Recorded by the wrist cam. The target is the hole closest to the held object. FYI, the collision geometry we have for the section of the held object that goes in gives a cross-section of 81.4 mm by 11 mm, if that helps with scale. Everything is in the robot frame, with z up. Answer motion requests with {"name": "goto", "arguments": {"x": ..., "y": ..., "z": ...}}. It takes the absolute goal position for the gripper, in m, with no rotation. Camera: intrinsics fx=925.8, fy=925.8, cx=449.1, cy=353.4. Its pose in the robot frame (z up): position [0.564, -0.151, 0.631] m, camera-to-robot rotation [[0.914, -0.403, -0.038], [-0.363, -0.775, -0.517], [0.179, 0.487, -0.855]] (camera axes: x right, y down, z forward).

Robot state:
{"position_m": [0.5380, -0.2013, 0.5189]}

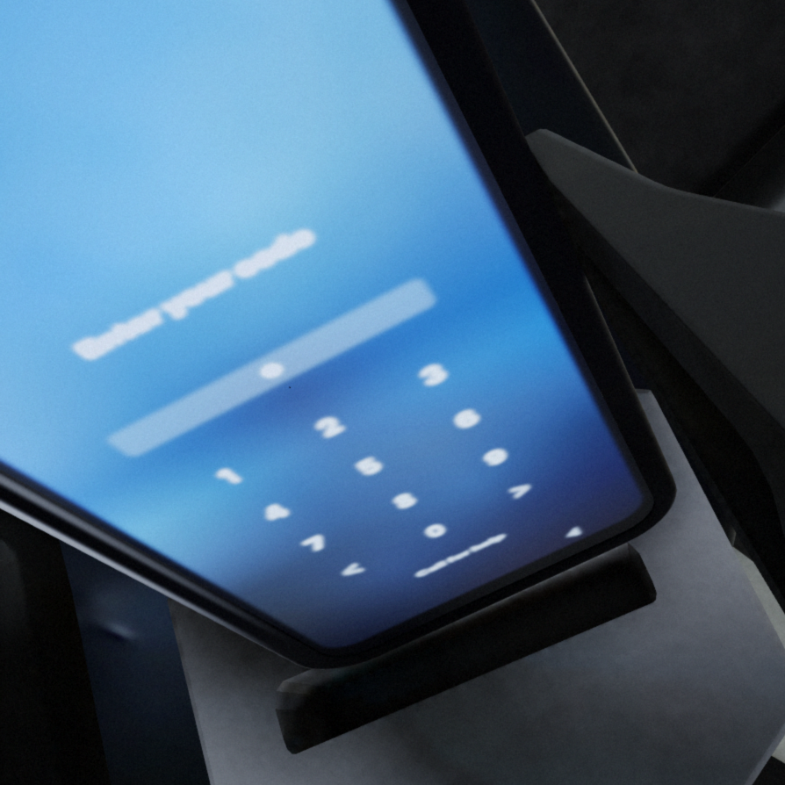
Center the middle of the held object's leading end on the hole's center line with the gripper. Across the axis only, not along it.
{"name": "goto", "arguments": {"x": 0.5247, "y": -0.2051, "z": 0.5246}}
